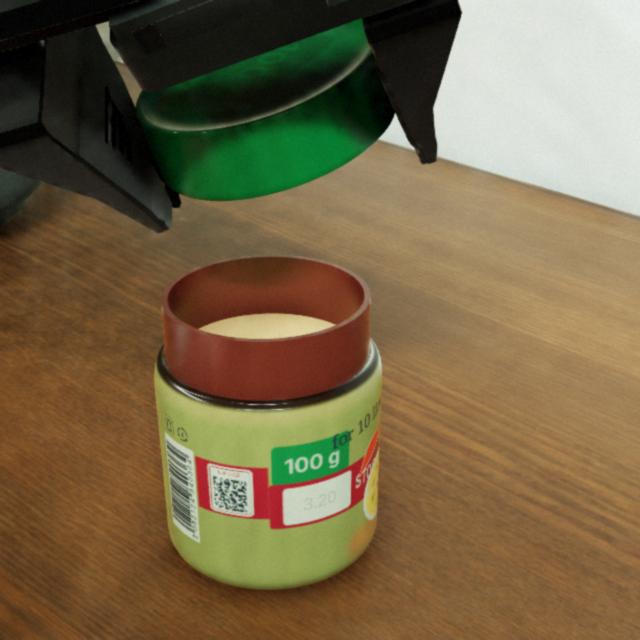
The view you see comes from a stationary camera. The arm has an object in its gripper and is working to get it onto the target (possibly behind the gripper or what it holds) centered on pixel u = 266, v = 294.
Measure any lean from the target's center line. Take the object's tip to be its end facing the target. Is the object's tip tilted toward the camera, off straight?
No.
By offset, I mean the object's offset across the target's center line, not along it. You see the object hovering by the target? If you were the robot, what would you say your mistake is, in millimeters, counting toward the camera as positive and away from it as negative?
-5.5 mm
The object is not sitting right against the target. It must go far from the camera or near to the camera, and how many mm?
Near to the camera, by 5.5 mm.
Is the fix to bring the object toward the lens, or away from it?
Toward the lens, 5.5 mm.
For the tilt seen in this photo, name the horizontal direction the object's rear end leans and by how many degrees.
Left, 16°
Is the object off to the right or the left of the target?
It's off to the right.
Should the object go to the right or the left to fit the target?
It should go to the left.
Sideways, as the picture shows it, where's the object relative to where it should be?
Too far right
